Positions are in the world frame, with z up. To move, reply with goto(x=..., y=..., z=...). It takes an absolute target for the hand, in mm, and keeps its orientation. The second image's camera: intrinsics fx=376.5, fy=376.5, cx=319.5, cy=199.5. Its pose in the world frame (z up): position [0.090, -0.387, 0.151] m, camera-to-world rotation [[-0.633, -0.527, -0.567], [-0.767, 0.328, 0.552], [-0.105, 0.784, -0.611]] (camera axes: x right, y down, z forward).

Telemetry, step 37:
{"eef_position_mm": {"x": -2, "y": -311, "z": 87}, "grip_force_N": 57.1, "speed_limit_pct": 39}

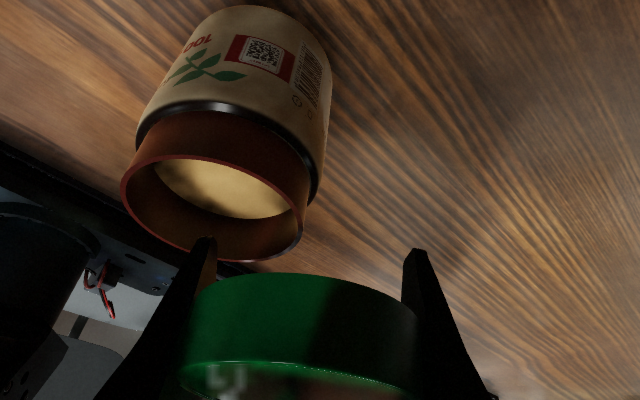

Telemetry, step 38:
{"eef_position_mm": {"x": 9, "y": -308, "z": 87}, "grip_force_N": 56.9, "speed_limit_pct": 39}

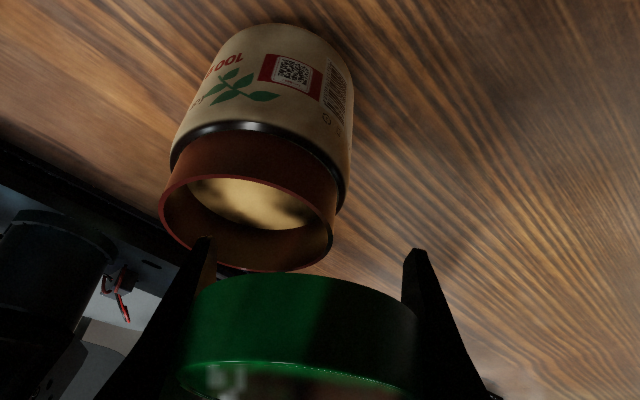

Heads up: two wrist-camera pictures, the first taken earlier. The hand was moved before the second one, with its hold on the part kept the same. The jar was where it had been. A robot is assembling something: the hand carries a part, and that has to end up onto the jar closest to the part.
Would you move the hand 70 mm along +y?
goto(x=9, y=-238, z=87)
